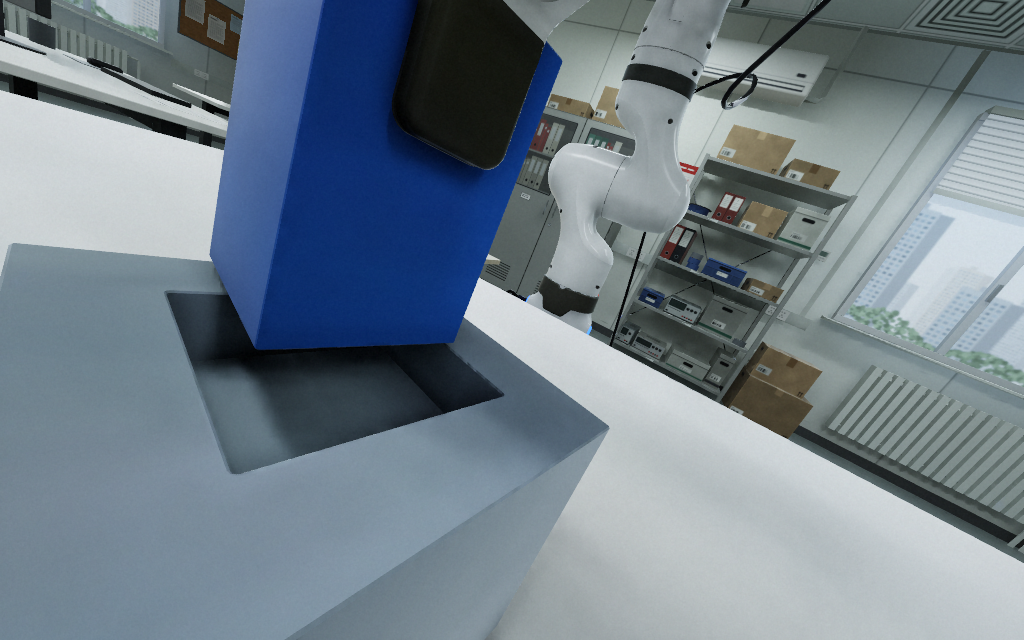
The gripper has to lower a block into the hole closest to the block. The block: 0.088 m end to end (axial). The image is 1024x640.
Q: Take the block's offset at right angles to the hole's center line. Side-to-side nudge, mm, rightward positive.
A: 4.7 mm
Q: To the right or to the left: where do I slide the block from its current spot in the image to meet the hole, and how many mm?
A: To the right, 4.7 mm
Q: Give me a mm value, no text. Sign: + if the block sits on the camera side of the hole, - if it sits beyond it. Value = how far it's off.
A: -18.8
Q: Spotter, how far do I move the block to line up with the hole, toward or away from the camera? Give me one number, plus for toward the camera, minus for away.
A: +18.8 mm
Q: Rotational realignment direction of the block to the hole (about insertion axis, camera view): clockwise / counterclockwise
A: counterclockwise
